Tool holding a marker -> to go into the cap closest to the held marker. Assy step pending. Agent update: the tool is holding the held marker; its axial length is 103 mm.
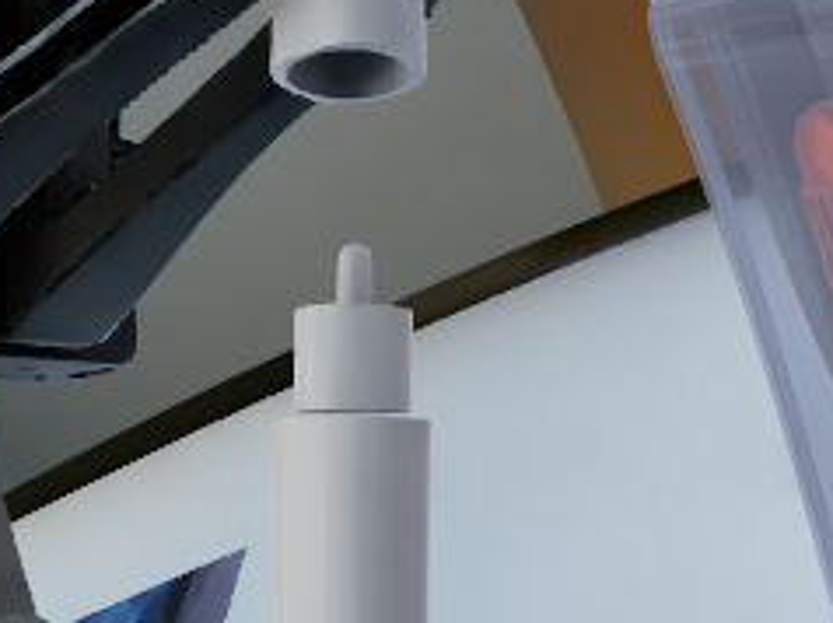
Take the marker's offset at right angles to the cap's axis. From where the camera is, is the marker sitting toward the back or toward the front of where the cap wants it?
back

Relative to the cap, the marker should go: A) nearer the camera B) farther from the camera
A
